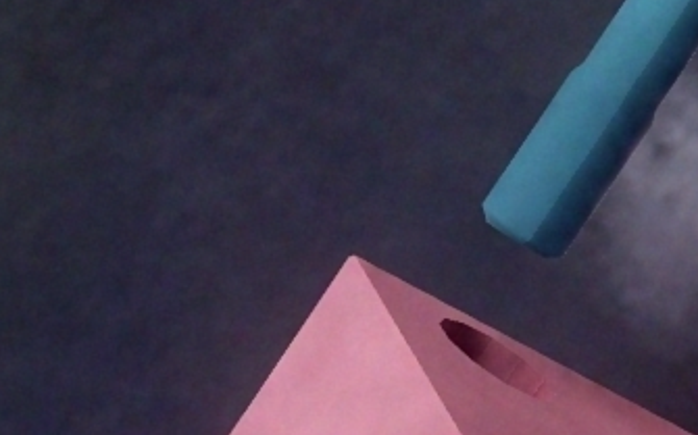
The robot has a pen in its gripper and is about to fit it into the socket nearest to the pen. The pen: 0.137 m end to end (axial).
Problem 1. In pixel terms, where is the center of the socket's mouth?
(497, 359)
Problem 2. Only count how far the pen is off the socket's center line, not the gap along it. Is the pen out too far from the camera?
Yes
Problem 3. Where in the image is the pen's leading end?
(515, 240)
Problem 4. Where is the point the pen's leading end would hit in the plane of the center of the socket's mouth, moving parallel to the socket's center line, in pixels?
(462, 317)
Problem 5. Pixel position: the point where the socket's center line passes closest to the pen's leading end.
(552, 281)
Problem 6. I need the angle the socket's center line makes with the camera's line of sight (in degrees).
77
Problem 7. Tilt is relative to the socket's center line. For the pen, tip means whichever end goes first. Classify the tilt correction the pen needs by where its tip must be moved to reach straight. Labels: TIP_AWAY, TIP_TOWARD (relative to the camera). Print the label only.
TIP_AWAY
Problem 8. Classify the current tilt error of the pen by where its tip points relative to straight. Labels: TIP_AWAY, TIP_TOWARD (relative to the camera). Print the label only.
TIP_TOWARD
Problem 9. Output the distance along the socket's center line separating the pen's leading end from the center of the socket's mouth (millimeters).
10.8
